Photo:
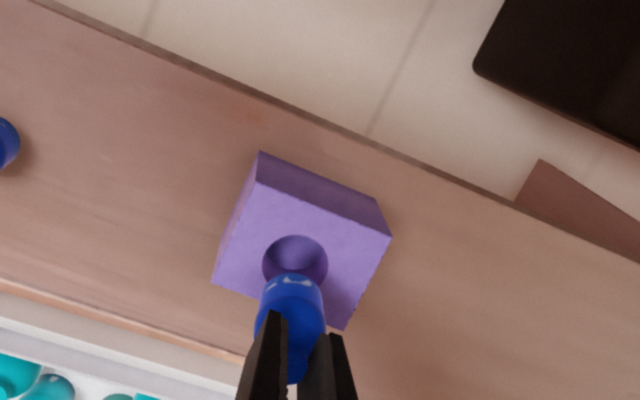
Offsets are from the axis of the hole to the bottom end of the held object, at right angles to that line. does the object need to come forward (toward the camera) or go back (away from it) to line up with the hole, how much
forward, 5 mm

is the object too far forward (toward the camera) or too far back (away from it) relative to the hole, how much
too far back, 5 mm

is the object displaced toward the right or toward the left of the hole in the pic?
toward the left

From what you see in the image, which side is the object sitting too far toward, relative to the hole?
The left

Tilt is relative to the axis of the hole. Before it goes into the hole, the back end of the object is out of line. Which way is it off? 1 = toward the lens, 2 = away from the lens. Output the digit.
2

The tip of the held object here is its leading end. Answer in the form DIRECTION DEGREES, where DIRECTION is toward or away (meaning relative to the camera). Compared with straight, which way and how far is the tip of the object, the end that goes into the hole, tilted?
toward 5

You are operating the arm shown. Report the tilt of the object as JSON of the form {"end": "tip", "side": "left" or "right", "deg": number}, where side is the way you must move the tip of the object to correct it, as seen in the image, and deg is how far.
{"end": "tip", "side": "left", "deg": 3}

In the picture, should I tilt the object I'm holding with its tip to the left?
Yes
